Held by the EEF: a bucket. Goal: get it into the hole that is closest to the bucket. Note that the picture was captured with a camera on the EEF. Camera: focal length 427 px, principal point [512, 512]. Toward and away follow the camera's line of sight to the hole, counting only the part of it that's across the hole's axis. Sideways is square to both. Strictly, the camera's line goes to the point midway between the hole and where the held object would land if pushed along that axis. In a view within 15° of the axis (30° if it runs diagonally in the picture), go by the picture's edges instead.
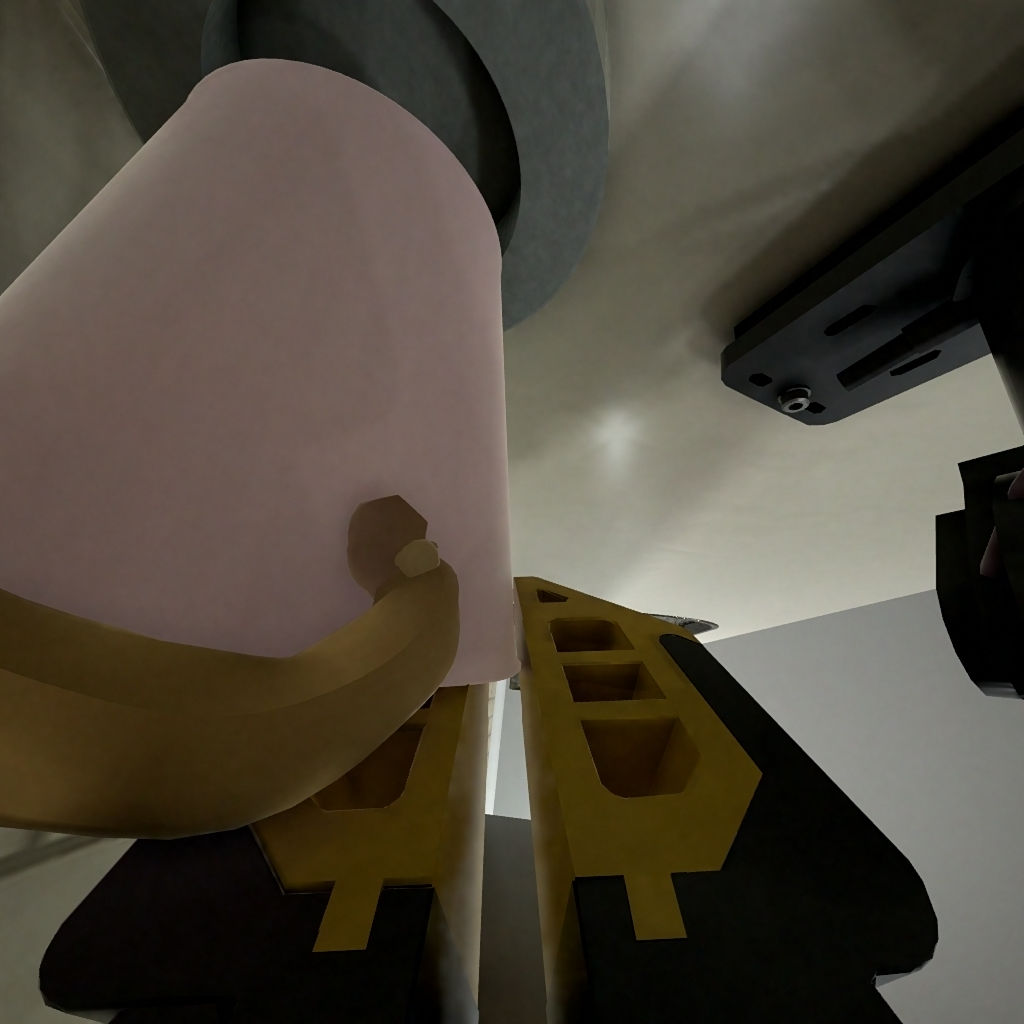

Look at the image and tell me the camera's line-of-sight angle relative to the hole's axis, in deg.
36°

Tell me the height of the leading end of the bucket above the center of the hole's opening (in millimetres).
25 mm

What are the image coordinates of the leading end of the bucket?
[358, 242]

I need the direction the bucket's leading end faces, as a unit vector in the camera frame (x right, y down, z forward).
[0.13, -0.96, 0.25]

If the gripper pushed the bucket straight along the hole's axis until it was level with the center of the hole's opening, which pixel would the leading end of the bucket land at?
[380, 176]

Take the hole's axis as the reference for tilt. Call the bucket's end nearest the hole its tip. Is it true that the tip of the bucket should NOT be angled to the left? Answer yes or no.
yes

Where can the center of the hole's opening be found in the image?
[374, 179]

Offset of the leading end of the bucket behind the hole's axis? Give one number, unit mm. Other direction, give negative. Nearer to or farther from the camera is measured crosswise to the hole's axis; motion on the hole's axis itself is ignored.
-2

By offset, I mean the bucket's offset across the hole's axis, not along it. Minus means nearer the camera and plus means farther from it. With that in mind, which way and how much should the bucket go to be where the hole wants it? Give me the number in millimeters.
+2 mm

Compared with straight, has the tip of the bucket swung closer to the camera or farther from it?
closer

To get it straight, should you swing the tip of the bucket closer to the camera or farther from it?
farther
